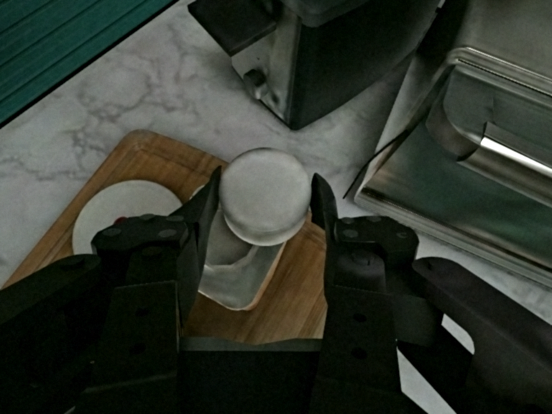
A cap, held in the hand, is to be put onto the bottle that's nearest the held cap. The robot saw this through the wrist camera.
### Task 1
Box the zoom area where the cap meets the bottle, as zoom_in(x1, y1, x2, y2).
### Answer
zoom_in(160, 100, 400, 340)
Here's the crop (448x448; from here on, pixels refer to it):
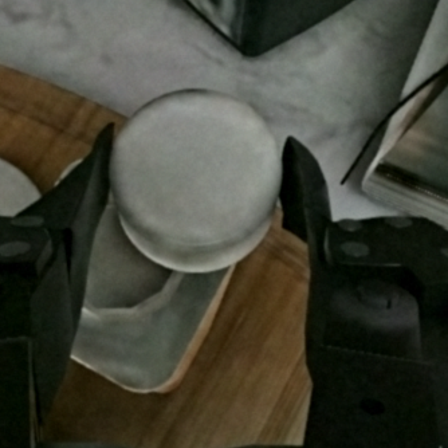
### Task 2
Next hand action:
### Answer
Move the cap 23.2 mm left and 9.2 mm towards the camera. Then guide it straight on.
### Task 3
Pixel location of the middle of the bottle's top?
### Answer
(115, 245)
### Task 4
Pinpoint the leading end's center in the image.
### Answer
(196, 195)
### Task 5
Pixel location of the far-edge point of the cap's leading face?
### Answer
(184, 123)
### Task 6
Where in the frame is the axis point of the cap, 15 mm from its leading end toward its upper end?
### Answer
(197, 175)
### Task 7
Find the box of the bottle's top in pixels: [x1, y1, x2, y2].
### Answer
[46, 181, 184, 314]
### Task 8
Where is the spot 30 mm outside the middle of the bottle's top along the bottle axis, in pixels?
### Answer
(102, 213)
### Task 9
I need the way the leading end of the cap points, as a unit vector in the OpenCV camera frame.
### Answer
[-0.03, 0.31, 0.95]
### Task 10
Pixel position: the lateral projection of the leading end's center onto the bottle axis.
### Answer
(114, 242)
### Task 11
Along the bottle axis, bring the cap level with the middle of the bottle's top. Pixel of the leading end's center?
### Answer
(196, 199)
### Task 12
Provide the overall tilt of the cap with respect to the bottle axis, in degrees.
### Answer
1
